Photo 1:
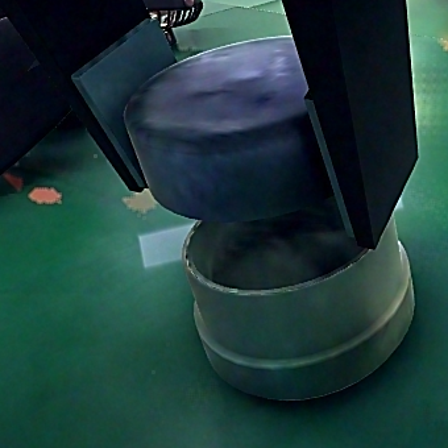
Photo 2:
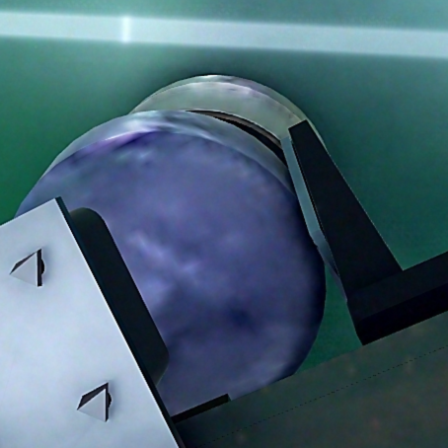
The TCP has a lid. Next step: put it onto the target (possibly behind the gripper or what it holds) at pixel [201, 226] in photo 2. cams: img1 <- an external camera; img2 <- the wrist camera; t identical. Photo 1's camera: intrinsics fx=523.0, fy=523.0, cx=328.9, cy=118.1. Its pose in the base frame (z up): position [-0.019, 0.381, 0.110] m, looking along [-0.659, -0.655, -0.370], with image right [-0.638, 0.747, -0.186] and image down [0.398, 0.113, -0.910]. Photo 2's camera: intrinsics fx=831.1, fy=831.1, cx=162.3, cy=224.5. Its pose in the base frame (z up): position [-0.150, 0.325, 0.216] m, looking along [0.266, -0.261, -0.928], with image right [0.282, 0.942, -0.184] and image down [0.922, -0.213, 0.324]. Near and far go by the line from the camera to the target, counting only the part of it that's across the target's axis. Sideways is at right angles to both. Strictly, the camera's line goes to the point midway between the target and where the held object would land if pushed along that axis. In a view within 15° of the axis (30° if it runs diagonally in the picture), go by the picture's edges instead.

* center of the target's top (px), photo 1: (287, 223)
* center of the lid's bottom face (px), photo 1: (266, 146)
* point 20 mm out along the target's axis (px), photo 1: (270, 158)
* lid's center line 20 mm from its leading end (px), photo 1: (250, 77)
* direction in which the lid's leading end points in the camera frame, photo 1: [0.14, 0.88, 0.46]
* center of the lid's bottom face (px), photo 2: (168, 254)
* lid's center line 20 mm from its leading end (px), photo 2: (160, 294)
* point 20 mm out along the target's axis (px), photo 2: (187, 257)
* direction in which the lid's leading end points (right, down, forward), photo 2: [0.08, -0.34, 0.94]
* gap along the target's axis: 21.9 mm
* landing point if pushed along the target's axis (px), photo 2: (184, 221)
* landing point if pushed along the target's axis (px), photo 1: (284, 216)

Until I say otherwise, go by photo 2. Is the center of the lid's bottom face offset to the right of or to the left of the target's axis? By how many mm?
left, 4.0 mm

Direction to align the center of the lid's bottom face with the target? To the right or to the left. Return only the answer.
right

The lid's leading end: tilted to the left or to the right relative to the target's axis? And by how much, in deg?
left, 6°

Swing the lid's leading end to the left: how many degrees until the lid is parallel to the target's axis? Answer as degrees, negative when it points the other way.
-6
